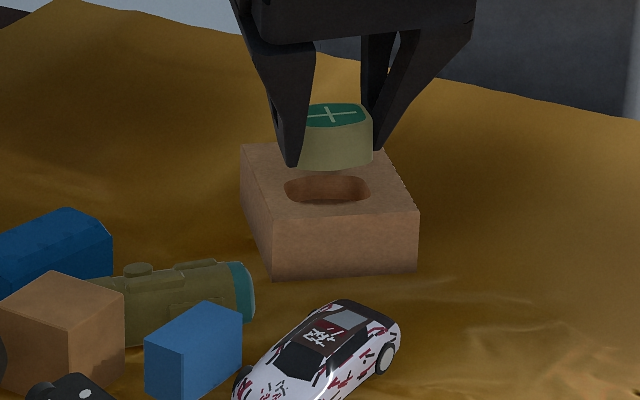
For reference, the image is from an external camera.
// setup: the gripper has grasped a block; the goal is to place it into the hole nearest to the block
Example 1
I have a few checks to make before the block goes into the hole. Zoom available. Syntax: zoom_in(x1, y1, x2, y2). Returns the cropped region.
zoom_in(250, 40, 430, 220)
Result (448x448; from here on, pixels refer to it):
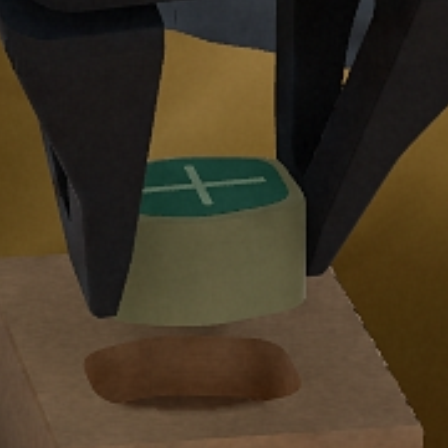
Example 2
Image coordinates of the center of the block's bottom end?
(196, 289)
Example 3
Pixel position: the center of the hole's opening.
(191, 372)
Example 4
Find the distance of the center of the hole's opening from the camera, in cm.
72.0 cm
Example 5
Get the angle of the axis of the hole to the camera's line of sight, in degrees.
64.3
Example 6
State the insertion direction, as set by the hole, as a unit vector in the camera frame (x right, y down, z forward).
[-0.03, 0.90, 0.44]
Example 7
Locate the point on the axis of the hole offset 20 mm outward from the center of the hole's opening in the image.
(195, 247)
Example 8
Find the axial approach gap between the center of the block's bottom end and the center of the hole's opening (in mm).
15
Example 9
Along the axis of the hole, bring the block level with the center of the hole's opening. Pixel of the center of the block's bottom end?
(192, 383)
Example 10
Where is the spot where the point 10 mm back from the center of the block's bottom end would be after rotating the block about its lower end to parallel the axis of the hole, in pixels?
(198, 225)
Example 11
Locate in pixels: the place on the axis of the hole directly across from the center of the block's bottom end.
(194, 278)
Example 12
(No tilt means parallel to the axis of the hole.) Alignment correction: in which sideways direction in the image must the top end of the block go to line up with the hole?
Right
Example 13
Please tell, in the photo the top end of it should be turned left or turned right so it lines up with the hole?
right
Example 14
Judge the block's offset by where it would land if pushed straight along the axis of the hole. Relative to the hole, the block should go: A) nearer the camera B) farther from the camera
B
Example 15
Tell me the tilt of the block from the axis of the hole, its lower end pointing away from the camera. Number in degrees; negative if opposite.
0.0
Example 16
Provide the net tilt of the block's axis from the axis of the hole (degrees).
2.2
